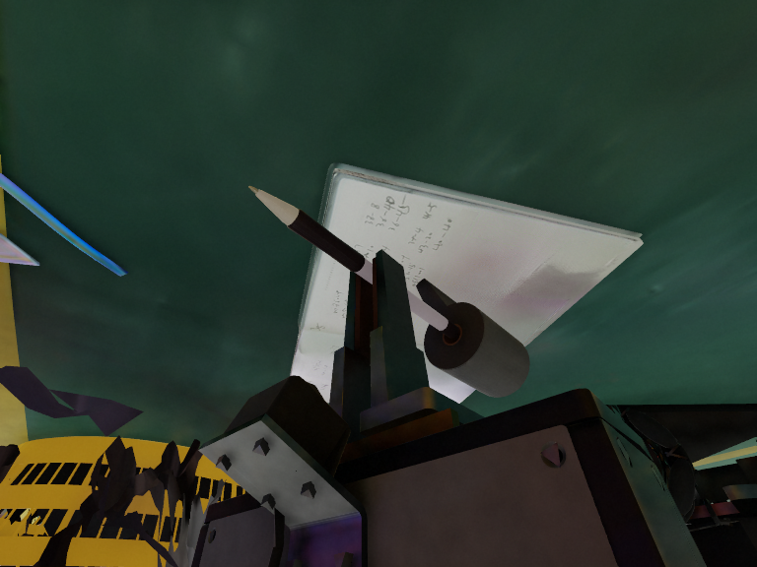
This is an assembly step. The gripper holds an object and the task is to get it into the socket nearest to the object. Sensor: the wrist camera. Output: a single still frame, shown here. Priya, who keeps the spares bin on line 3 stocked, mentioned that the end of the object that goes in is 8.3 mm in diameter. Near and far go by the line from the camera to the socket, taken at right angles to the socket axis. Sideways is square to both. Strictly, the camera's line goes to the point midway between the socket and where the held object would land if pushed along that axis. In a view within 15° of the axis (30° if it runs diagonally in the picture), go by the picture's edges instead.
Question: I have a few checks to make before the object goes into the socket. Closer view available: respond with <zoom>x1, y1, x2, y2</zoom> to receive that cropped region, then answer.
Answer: <zoom>400, 280, 500, 380</zoom>
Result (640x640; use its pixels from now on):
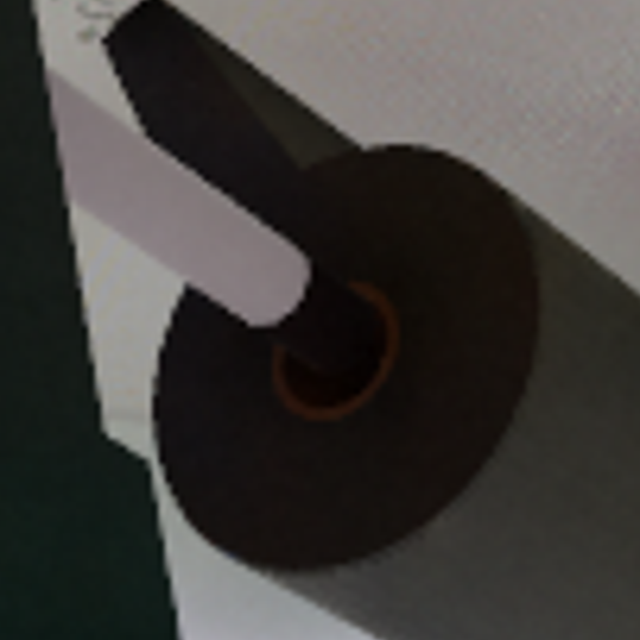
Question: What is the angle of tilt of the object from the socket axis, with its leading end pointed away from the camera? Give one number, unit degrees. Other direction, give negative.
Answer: 1
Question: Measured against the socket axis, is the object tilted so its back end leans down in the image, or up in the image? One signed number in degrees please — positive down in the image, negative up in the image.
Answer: -1
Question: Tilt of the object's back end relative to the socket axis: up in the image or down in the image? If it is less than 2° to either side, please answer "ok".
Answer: ok
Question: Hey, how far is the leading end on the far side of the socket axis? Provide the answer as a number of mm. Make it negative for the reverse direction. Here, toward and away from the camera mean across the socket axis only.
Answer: 0
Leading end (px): (344,336)
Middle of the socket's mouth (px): (334,349)
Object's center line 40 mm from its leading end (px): (75,146)
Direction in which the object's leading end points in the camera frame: [0.67, 0.47, 0.58]
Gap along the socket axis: 0 mm
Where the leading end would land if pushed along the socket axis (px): (345,337)
